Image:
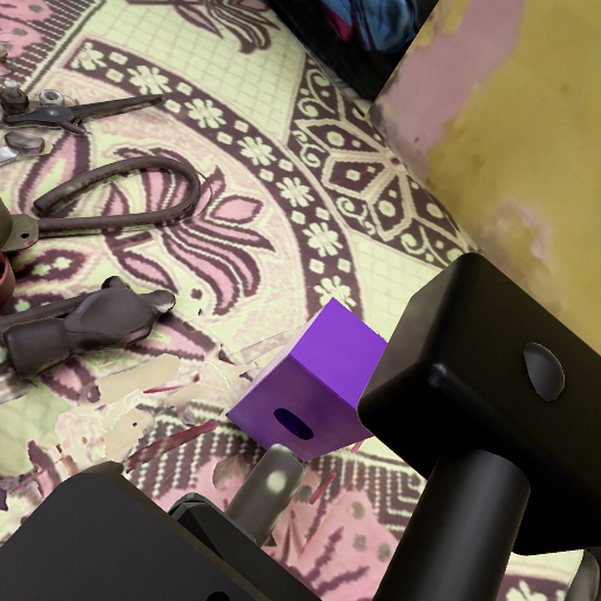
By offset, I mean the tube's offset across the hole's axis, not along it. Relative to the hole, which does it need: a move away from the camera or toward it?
toward
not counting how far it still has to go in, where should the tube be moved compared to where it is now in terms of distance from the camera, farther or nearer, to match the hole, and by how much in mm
nearer, 3.3 mm
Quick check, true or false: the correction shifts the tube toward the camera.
True
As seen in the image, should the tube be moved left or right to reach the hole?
Left
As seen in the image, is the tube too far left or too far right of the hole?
Too far right
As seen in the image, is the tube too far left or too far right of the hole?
Too far right
